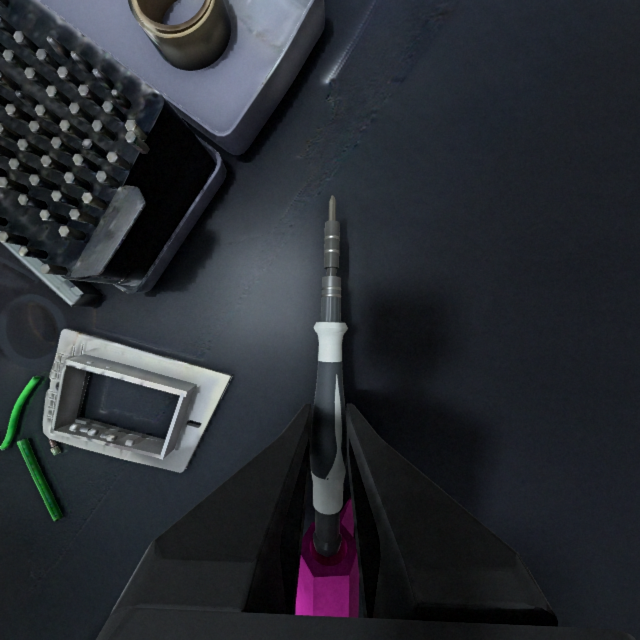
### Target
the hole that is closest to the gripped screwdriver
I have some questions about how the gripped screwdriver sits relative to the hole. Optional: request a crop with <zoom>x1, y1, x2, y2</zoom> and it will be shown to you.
<zoom>210, 400, 380, 570</zoom>
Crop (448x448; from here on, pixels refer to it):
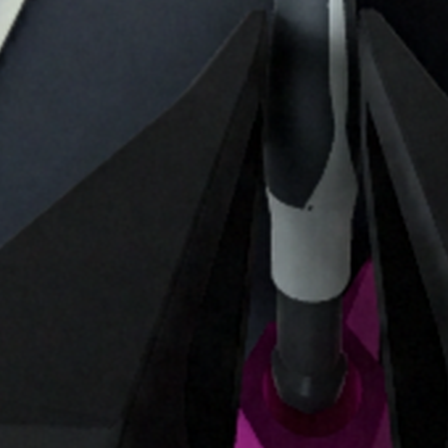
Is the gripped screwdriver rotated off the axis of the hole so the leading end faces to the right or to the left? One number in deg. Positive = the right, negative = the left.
+0.1
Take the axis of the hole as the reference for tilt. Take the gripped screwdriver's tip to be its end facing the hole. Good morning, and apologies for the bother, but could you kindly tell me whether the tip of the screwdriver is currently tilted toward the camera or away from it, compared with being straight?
Toward
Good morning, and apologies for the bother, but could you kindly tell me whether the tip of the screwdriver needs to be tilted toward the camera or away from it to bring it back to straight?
Away
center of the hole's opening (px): (312, 384)
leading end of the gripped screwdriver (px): (308, 379)
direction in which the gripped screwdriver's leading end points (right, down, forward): [-0.02, 1.00, -0.03]
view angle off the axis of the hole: 44.0°
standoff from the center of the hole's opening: 0.6 mm
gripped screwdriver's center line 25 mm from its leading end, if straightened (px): (311, 240)
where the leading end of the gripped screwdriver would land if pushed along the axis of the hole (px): (308, 383)
